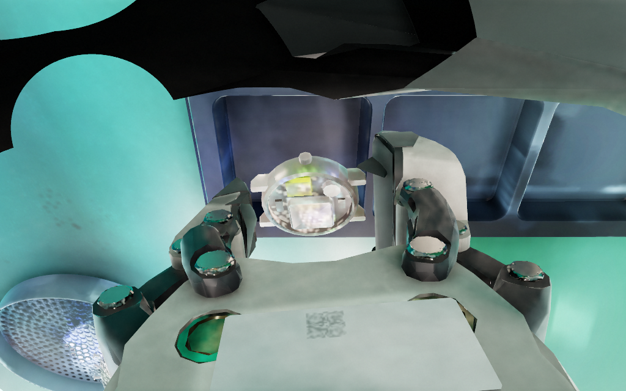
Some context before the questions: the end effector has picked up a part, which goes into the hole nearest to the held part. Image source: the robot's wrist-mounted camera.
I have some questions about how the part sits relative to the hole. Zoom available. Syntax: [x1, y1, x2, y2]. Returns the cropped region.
[170, 0, 540, 370]
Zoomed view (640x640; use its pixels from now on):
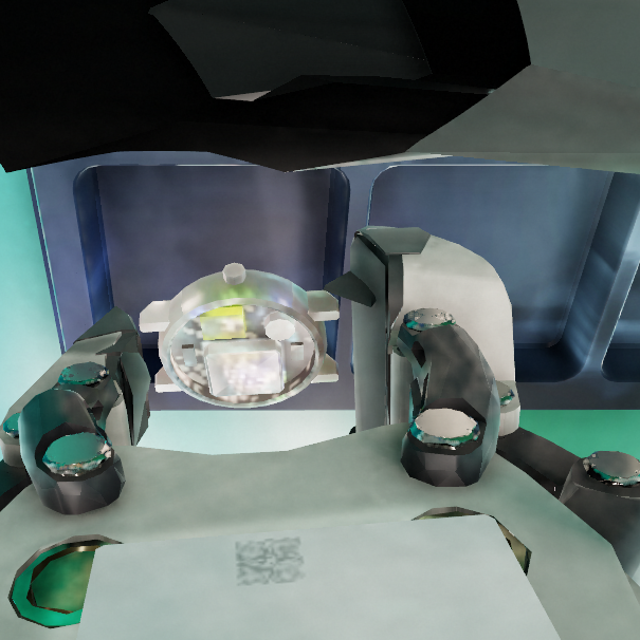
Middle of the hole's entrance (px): [214, 284]
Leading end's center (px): [242, 326]
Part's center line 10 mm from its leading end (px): [242, 358]
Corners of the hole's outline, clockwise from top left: [70, 165], [351, 165], [331, 381], [103, 381]
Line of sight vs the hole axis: 34°
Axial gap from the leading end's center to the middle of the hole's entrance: 17.1 mm
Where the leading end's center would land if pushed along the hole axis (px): [242, 284]
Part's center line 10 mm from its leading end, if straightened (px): [242, 353]
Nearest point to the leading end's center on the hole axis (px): [212, 326]
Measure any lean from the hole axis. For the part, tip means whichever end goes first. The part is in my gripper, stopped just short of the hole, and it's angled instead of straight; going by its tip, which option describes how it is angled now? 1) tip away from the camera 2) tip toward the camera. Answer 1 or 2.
2
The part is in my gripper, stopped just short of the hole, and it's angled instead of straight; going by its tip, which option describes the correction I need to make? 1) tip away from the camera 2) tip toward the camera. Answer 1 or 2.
1
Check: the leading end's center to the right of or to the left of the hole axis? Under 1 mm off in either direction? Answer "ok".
Right
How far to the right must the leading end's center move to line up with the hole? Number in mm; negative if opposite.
-6.9
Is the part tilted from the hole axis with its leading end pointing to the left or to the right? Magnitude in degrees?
1° left
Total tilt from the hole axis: 8°
